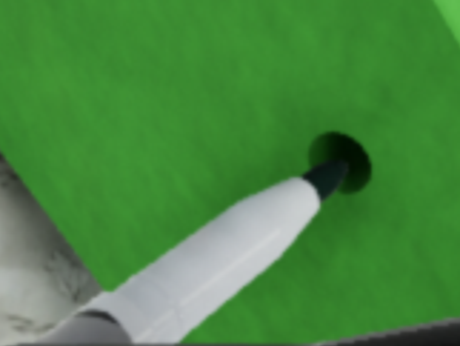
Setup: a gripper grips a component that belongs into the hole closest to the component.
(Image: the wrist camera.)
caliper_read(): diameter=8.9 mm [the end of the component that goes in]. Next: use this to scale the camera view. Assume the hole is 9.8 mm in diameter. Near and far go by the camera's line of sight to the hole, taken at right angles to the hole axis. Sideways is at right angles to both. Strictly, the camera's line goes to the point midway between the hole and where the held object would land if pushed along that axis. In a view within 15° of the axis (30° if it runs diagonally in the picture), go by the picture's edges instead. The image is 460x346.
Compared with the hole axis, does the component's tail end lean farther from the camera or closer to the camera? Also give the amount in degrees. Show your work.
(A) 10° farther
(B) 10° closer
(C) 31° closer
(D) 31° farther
If it were straight, the component would be seen about 39° from end-on
It's seen about 49° from end-on
Its tail end leans 49 - 39 = 10° farther from the camera, so its leading end points closer to the camera
Answer: A

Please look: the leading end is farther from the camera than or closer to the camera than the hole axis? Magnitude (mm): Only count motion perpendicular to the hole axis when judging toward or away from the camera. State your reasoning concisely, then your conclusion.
Leading end at (344, 163), hole at (339, 163)
Gap along the axis ≈ 4.3 mm
Pushed straight in, it lands at (357, 148)
Its miss has a component of 23.0 px closer to the camera
Scale that way ≈ 5.77 px/mm
Offset = 23.0 / 5.77 = 4.0 mm
Answer: closer, 4.0 mm
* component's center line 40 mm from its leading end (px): (131, 327)
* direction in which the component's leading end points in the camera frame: [0.68, -0.54, 0.50]
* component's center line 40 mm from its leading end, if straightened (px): (187, 342)
